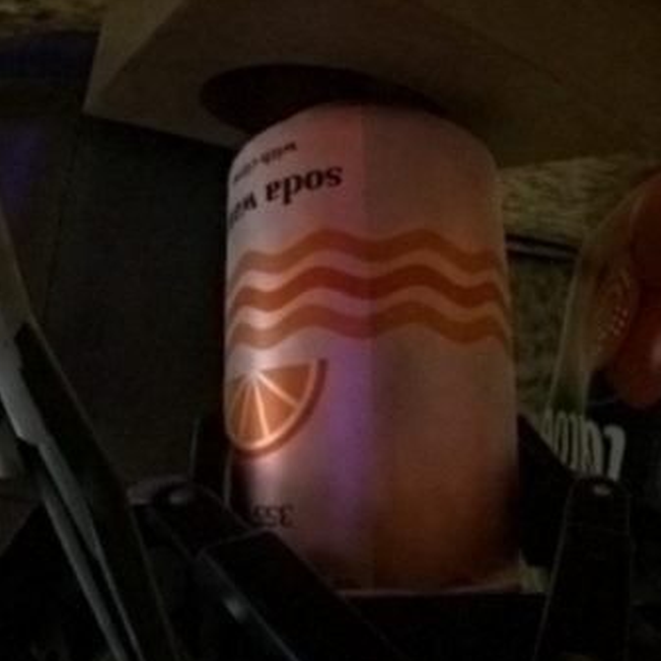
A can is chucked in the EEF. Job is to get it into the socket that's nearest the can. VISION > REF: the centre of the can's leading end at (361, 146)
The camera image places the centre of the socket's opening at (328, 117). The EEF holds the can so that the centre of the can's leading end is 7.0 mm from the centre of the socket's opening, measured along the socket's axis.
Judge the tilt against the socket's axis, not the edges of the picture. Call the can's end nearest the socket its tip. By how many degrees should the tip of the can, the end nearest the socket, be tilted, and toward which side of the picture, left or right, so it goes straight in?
9° to the right

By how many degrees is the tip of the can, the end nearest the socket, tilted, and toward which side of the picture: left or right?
9° to the left

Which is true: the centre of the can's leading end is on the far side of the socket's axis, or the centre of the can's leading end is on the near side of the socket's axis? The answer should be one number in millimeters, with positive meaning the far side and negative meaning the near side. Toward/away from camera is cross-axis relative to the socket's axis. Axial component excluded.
-1.3

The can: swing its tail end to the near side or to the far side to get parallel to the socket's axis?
far side

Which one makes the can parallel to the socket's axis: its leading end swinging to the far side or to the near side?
near side

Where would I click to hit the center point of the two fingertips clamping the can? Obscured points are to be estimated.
(361, 441)

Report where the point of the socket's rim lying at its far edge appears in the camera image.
(325, 152)

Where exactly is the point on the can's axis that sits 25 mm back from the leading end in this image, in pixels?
(365, 236)

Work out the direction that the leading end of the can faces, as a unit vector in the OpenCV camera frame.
[0.00, -0.99, 0.11]

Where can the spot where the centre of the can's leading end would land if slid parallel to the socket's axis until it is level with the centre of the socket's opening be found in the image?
(365, 121)
